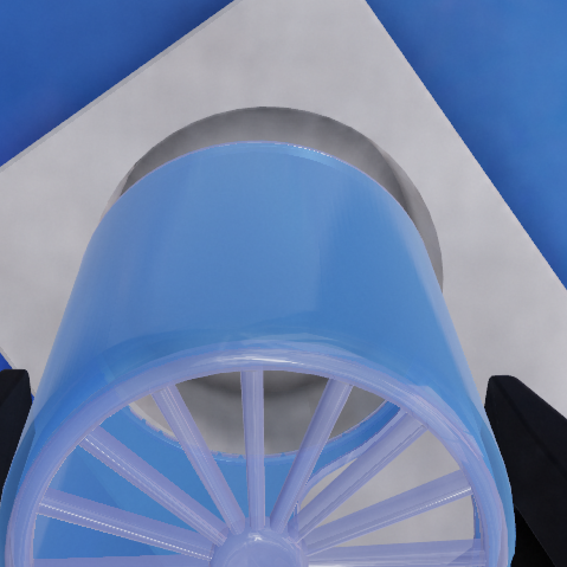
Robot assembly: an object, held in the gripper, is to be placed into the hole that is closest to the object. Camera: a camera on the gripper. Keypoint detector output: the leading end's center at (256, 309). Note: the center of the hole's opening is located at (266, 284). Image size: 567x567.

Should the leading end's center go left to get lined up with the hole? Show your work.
Leading end at (256, 309), hole at (266, 284)
Gap along the axis ≈ 15.4 mm
Pushed straight in, it lands at (255, 285)
Its miss has a component of 11.7 px left
Scale that way ≈ 5.82 px/mm
Offset = 11.7 / 5.82 = 2.0 mm
Answer: no
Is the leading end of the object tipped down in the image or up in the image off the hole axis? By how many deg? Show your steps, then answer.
Leading end at (256, 309)
50 mm back along its center line: (258, 539)
If it were straight, that would be at (265, 441)
The difference has a component of 103.3 px down in the image
At about 9.18 px/mm, that's 103.3 / 9.18 = 11.3 mm
Its rear end leans asin(11.3 / 50) = 13° that way, so its leading end points up in the image
Answer: up, 13°
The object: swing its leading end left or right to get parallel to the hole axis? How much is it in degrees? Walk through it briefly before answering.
Leading end at (256, 309)
50 mm back along its center line: (258, 539)
If it were straight, that would be at (265, 441)
The difference has a component of 6.3 px left
At about 9.47 px/mm, that's 6.3 / 9.47 = 0.7 mm
Its rear end leans asin(0.7 / 50) = 1° that way, so its leading end points right
Answer: left, 1°
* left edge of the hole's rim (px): (86, 286)
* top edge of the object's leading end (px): (256, 139)
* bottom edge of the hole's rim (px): (267, 457)
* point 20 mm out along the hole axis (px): (270, 317)
